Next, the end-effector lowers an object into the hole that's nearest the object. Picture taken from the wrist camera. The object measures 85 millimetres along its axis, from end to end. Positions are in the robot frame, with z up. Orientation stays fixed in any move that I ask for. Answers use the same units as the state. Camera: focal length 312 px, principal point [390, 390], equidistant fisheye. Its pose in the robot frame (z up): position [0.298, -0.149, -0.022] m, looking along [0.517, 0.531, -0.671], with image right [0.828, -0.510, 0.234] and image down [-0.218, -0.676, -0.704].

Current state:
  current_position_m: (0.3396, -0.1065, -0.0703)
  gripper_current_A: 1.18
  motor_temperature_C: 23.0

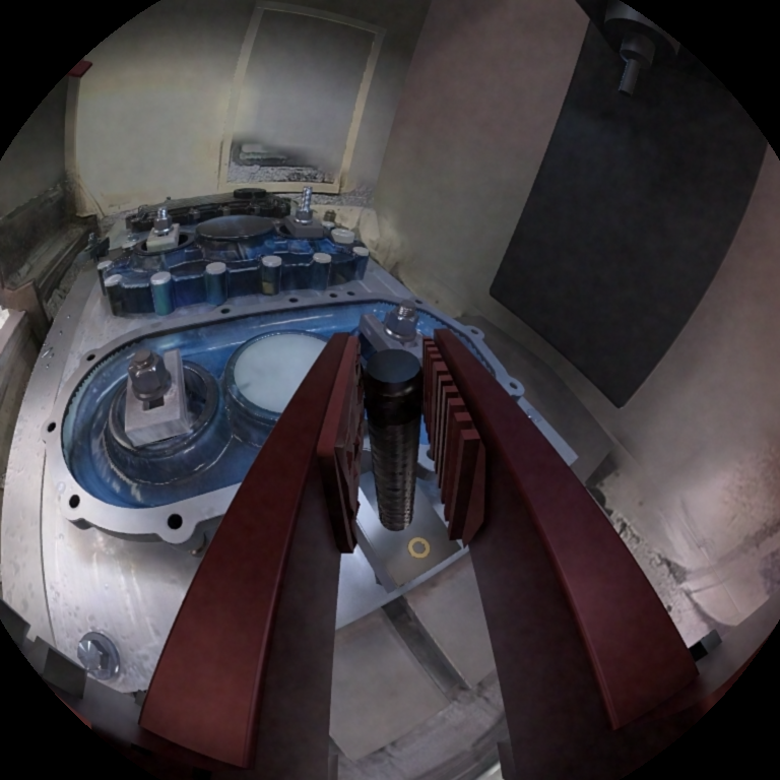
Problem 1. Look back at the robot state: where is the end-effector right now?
(0.3396, -0.1065, -0.0703)
